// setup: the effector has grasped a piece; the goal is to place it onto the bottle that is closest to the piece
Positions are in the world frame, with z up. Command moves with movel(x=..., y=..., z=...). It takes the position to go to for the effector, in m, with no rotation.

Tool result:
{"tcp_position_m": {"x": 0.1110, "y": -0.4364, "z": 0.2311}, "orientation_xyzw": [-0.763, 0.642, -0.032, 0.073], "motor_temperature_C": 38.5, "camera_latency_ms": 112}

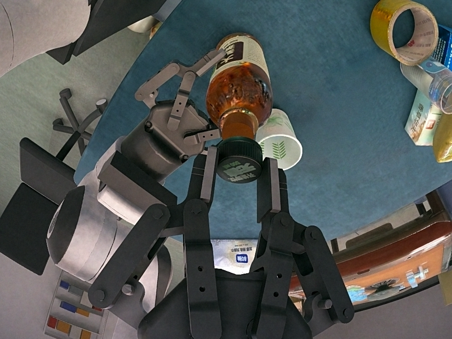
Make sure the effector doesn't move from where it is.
movel(x=0.1110, y=-0.4364, z=0.2311)
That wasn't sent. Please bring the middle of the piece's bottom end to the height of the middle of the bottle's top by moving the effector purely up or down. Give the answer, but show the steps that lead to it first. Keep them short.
Now at {"x": 0.1110, "y": -0.4364, "z": 0.2311}
Move by {"x": 0.0000, "y": 0.0000, "z": -0.0245}
x: 0.1110 + 0.0000 = 0.1110
y: -0.4364 + 0.0000 = -0.4364
z: 0.2311 - 0.0245 = 0.2066
Final answer: movel(x=0.1110, y=-0.4364, z=0.2066)
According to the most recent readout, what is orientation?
[-0.763, 0.642, -0.032, 0.073]
